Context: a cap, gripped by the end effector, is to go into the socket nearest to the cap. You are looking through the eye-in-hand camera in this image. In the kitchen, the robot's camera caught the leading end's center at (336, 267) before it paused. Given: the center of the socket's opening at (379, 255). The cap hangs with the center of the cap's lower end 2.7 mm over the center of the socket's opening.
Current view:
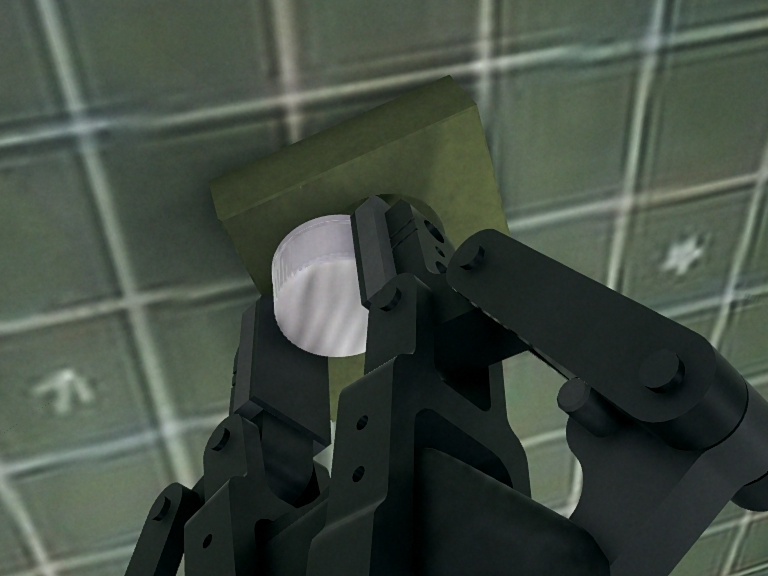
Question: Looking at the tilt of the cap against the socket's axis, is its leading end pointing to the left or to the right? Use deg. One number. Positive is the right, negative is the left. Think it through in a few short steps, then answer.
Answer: Leading end at (336, 267)
10 mm back along its center line: (340, 293)
If it were straight, that would be at (346, 291)
The difference has a component of 6.5 px to the left
At about 4.26 px/mm, that's 6.5 / 4.26 = 1.5 mm
Its rear end leans asin(1.5 / 10) = 9° that way, so its leading end points to the right
Answer: +9
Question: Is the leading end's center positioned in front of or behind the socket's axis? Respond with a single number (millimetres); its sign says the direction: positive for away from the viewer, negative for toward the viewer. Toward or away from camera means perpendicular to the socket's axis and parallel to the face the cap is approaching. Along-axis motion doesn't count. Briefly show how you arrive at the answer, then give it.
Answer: Leading end at (336, 267), socket at (379, 255)
Gap along the axis ≈ 2.7 mm
Pushed straight in, it lands at (333, 261)
Its miss has a component of 14.3 px toward the viewer
Scale that way ≈ 3.19 px/mm
Offset = 14.3 / 3.19 = 4.5 mm
Answer: -4.5
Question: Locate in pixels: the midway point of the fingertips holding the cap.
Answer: (338, 290)
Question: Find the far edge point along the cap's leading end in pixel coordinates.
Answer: (358, 311)
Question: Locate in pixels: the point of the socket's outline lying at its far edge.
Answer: (401, 303)
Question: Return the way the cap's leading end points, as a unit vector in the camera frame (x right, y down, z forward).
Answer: [-0.14, -0.63, 0.77]
